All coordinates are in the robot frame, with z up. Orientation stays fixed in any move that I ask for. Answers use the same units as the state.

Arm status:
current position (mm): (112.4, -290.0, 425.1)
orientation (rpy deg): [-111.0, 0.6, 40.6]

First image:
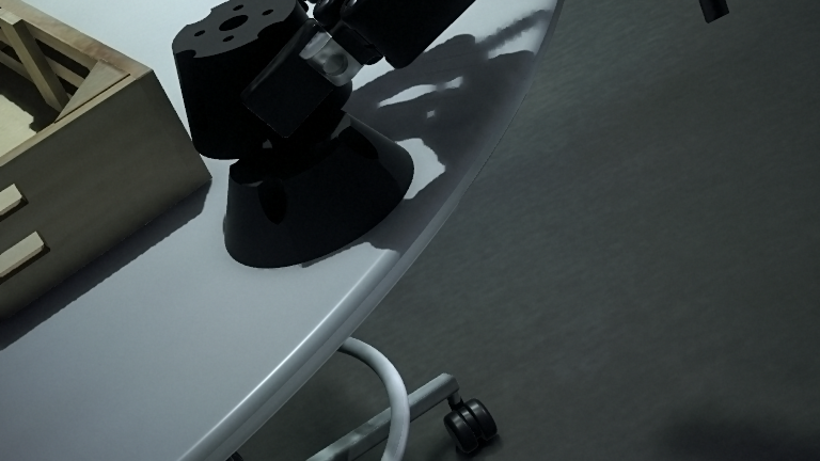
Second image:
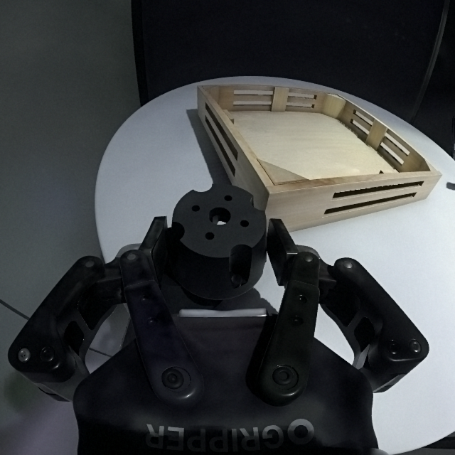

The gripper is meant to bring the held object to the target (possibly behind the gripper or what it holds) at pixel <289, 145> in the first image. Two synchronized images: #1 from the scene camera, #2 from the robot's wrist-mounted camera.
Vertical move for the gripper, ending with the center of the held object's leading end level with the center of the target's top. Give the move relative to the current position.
(0.0, 0.0, -3.0)

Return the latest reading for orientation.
[-111.0, 0.6, 40.6]

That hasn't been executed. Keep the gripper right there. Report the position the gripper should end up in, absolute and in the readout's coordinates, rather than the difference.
(112.4, -290.0, 425.1)
